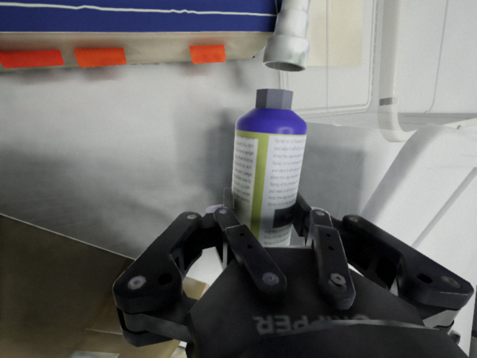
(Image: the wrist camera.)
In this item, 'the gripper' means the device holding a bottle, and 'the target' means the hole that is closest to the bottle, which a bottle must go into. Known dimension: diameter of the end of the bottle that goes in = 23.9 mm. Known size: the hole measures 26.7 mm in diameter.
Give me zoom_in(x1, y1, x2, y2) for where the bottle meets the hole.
zoom_in(180, 20, 370, 210)
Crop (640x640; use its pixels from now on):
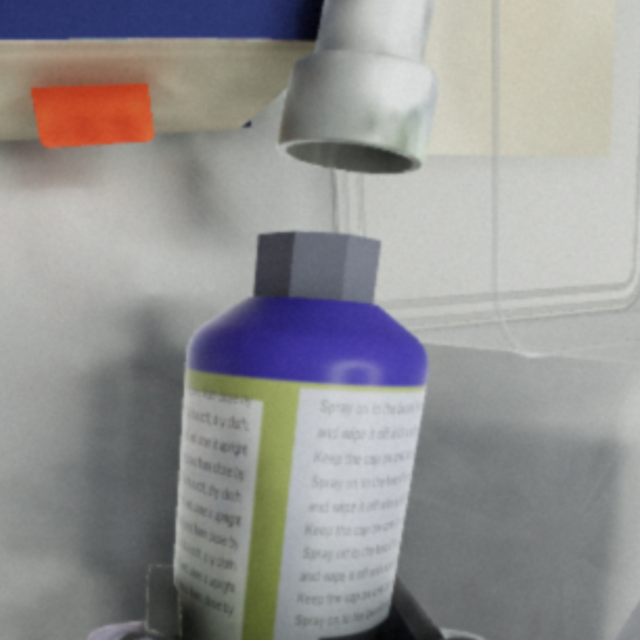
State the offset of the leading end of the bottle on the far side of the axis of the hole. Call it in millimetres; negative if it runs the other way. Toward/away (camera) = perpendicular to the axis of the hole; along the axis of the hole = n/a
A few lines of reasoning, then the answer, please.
Leading end at (317, 240), hole at (348, 158)
Gap along the axis ≈ 17.8 mm
Pushed straight in, it lands at (336, 141)
Its miss has a component of 15.2 px towards the camera
Scale that way ≈ 1.08 px/mm
Offset = 15.2 / 1.08 = 14.1 mm
=> -14.1
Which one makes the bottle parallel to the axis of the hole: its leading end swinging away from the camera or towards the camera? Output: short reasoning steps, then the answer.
If it were straight, the bottle would be seen about 85° from end-on
It's seen about 83° from end-on
Its tail end leans 85 - 83 = 2° towards the camera, so its leading end points away from the camera
=> towards
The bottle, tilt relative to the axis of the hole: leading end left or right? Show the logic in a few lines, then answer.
Leading end at (317, 240)
50 mm back along its center line: (291, 482)
If it were straight, that would be at (274, 477)
The difference has a component of 18.3 px right
At about 4.46 px/mm, that's 18.3 / 4.46 = 4.1 mm
Its tail end leans asin(4.1 / 50) = 5° that way, so its leading end points left
=> left
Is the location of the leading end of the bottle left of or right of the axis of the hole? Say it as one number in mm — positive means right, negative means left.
-3.1
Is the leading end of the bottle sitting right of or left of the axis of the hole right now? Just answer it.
left
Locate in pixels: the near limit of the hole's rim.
(352, 143)
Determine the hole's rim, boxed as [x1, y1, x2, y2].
[285, 141, 413, 172]
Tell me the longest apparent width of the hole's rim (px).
130
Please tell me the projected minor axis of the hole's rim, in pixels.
27
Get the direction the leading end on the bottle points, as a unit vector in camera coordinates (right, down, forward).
[0.06, -0.95, -0.30]
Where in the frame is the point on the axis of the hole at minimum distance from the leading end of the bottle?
(331, 248)
